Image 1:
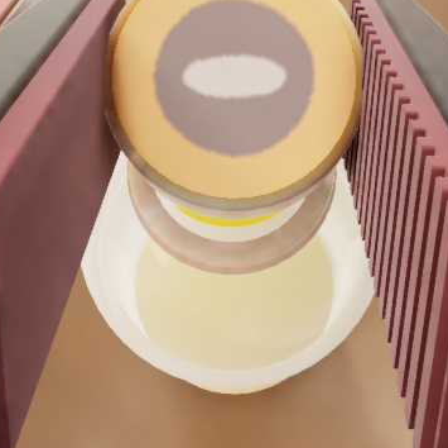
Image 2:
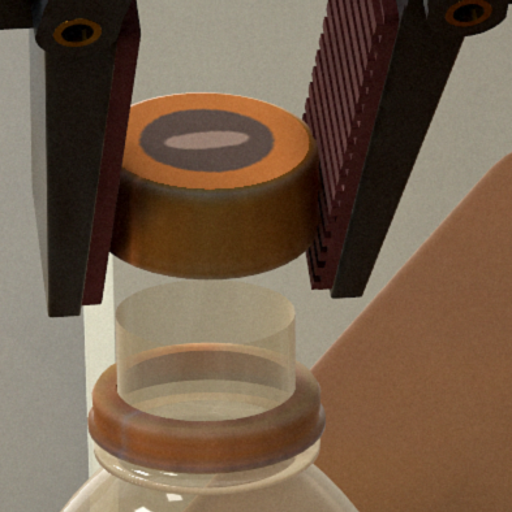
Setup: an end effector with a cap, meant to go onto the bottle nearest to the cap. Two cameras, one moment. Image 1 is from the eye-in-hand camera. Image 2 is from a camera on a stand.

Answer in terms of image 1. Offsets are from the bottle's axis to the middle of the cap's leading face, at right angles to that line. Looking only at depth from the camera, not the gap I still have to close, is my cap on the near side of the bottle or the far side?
It's on the far side.
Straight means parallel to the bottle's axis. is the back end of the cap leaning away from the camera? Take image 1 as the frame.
no
